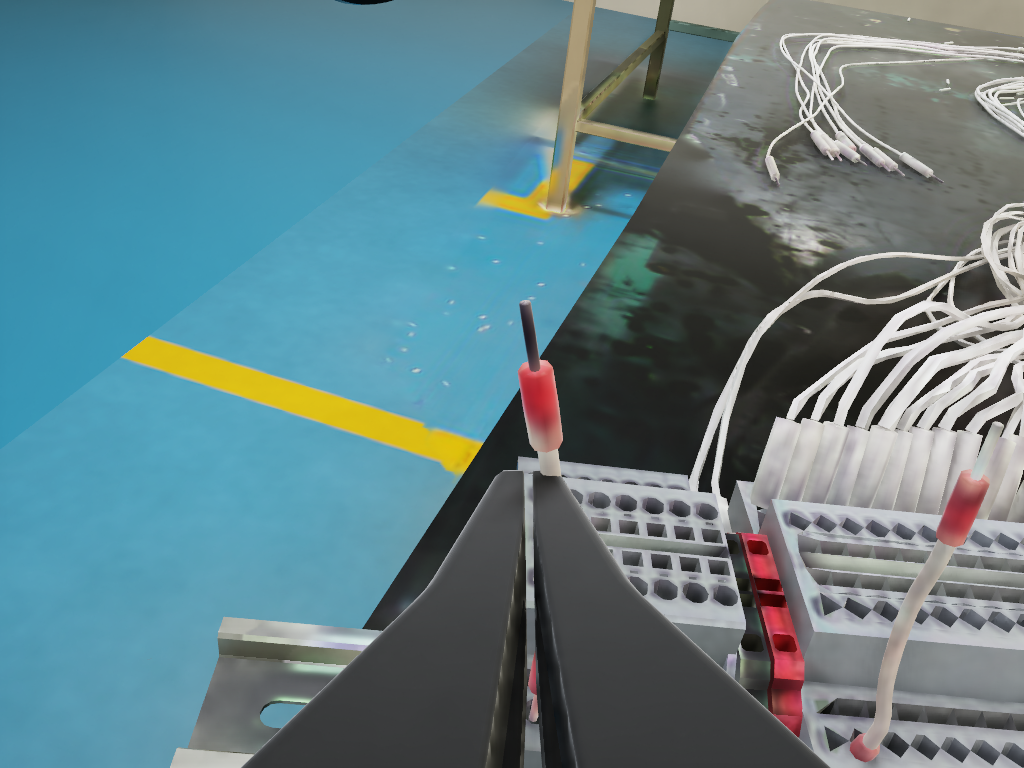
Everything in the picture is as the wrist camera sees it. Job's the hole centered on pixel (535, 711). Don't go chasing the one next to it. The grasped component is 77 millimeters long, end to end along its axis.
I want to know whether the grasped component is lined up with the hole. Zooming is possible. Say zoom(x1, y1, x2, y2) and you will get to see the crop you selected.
zoom(420, 528, 660, 768)
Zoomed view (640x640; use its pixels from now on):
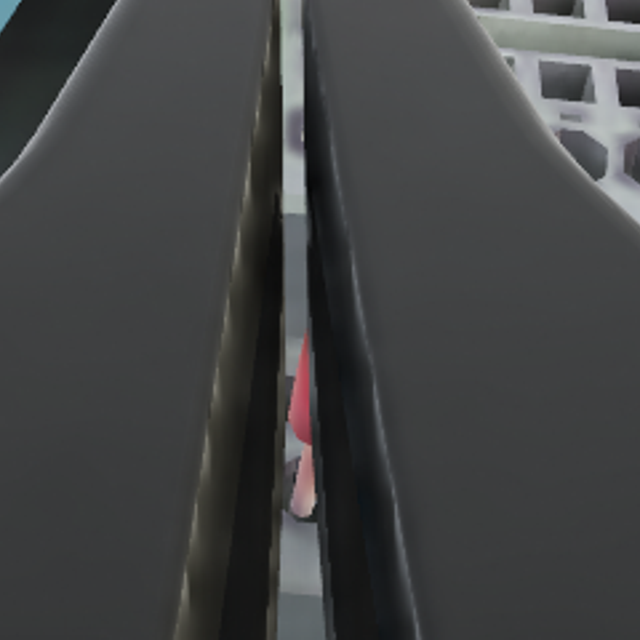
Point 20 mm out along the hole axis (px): [351, 259]
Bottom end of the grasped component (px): [304, 508]
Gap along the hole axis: 1 mm

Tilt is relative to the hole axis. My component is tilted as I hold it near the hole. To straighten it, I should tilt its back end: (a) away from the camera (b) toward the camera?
a
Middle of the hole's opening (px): [307, 490]

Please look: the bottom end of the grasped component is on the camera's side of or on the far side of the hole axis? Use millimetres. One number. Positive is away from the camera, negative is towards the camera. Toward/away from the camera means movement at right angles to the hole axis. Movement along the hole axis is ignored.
-2

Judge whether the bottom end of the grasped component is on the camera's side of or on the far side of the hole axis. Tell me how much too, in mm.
2 mm to the camera's side

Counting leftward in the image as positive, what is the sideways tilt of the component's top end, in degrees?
8°

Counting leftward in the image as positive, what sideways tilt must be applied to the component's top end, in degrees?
-8°
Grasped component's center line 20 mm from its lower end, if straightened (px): [348, 274]
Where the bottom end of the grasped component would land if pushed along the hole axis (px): [301, 523]
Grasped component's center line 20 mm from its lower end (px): [294, 294]
